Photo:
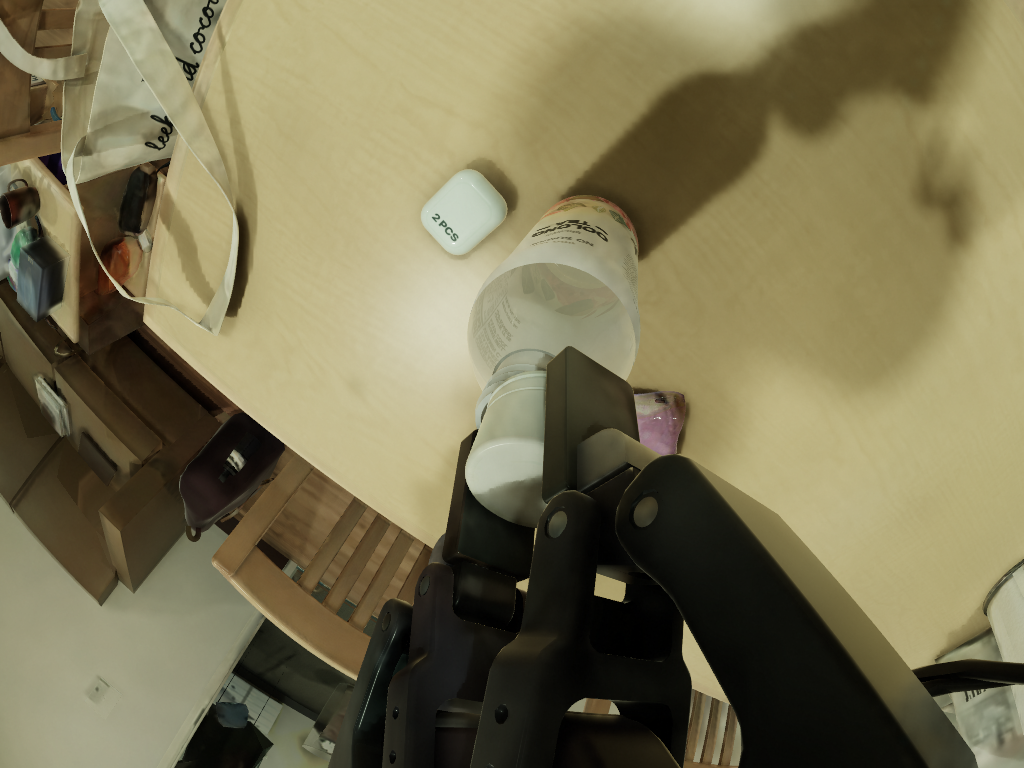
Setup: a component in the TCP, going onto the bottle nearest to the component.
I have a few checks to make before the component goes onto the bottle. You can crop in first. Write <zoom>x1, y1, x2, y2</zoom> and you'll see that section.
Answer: <zoom>440, 320, 690, 570</zoom>
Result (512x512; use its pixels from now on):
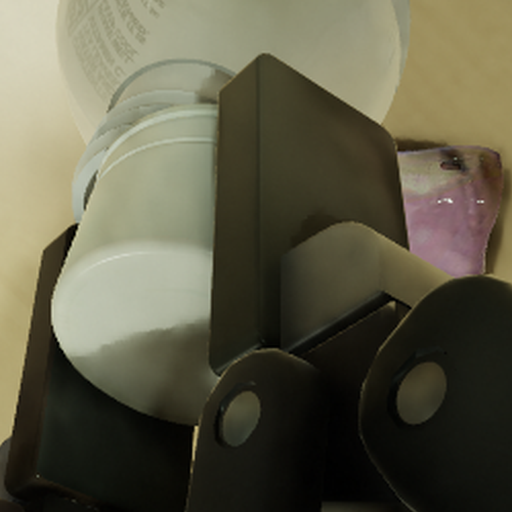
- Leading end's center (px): (222, 206)
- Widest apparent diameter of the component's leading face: 256 px
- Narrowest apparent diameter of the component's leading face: 188 px
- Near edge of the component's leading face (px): (258, 109)
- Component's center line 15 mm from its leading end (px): (199, 293)
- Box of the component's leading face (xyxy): [99, 101, 351, 295]
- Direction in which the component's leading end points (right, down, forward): [0.23, -0.60, 0.76]
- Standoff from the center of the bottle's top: 4.9 mm
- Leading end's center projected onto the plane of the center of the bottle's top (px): (229, 184)
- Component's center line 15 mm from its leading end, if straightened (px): (199, 282)

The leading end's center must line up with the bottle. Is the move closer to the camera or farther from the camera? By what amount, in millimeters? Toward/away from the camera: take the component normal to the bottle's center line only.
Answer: 8.7 mm farther

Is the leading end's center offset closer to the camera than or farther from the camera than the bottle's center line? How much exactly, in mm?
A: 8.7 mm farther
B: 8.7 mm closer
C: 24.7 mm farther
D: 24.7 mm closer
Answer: B

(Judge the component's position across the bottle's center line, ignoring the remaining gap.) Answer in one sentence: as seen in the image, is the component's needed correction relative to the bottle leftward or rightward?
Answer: Its needed correction is leftward.

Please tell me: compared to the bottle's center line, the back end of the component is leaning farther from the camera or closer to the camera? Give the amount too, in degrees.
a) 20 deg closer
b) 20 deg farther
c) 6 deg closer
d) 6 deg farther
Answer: d

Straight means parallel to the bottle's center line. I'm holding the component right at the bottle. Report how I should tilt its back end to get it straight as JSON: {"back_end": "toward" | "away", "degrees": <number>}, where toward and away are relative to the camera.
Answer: {"back_end": "toward", "degrees": 6}
